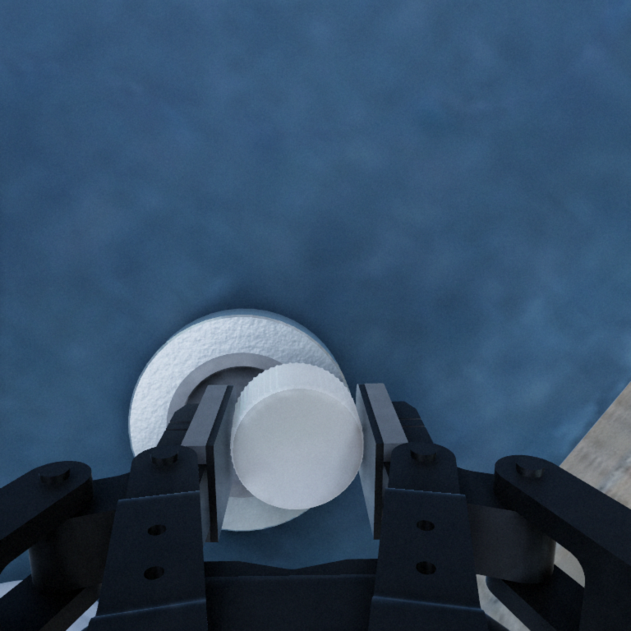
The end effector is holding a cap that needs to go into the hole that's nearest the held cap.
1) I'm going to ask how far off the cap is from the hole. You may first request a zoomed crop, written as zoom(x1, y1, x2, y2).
zoom(120, 220, 500, 600)
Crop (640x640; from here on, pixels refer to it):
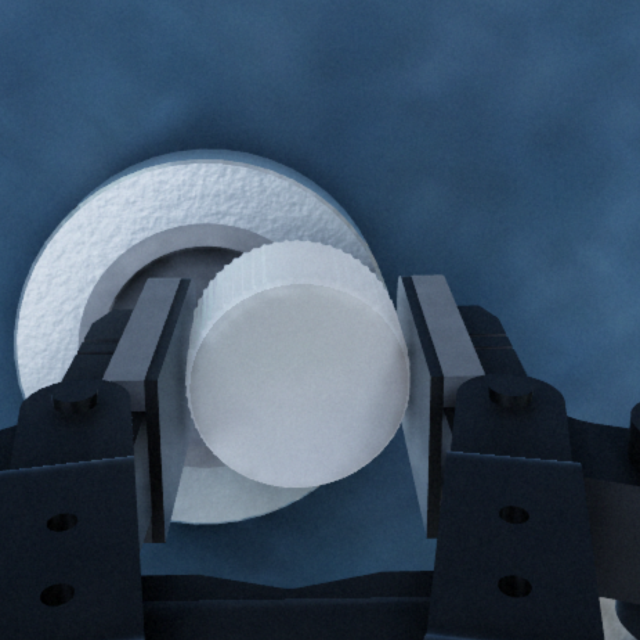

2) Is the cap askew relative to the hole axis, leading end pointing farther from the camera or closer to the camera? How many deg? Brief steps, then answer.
If it were straight, the cap would be seen about 19° from end-on
It's seen about 23° from end-on
Its rear end leans 23 - 19 = 4° farther from the camera, so its leading end points closer to the camera
So: 4 degrees closer

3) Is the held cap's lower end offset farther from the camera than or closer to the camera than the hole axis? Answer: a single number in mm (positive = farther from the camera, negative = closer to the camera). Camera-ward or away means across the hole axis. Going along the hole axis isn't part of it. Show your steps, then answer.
Leading end at (294, 339), hole at (206, 347)
Gap along the axis ≈ 18.4 mm
Pushed straight in, it lands at (290, 305)
Its miss has a component of 43.5 px closer to the camera
Scale that way ≈ 5.55 px/mm
Offset = 43.5 / 5.55 = 7.8 mm
So: -7.8
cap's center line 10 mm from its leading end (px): (297, 366)
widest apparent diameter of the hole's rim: 209 px
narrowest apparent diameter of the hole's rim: 199 px
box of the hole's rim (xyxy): [101, 246, 310, 446]
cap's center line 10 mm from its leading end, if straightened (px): (297, 361)
